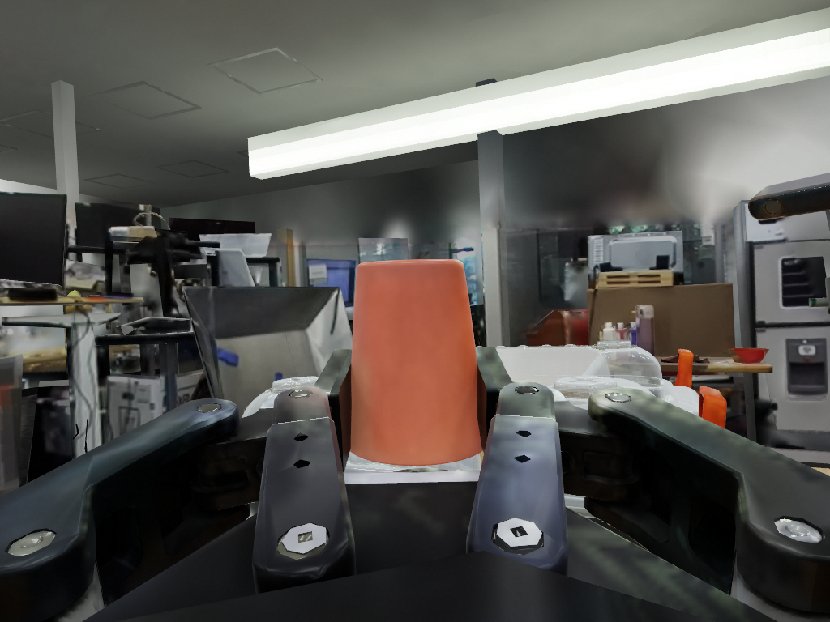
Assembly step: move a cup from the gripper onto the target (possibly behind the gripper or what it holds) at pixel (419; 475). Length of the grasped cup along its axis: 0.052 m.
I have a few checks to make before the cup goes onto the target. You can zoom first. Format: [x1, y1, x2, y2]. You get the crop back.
[250, 220, 590, 560]
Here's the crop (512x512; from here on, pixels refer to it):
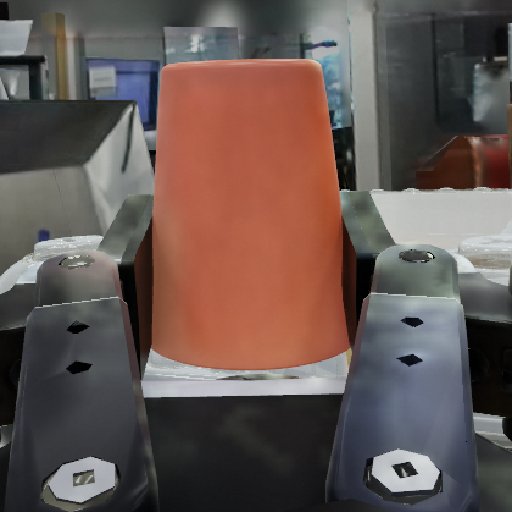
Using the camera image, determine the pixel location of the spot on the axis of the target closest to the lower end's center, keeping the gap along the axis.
[252, 332]
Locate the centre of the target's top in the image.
[254, 384]
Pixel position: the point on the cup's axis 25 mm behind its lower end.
[246, 206]
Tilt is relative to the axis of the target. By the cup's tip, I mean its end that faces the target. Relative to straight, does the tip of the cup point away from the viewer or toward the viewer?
away
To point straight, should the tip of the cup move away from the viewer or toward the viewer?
toward
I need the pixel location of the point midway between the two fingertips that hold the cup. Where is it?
[249, 237]
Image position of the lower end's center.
[251, 335]
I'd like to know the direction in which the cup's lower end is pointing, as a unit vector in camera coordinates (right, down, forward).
[0.04, 1.00, 0.07]
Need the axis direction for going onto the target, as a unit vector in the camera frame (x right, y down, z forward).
[0.04, 1.00, 0.01]
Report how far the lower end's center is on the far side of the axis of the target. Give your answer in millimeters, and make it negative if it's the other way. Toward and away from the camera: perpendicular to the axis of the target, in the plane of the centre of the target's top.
-2
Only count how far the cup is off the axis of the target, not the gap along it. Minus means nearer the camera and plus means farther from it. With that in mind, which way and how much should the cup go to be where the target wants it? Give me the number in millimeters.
+2 mm
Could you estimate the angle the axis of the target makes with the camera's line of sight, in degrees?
72
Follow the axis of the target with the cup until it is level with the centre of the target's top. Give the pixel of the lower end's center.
[254, 388]
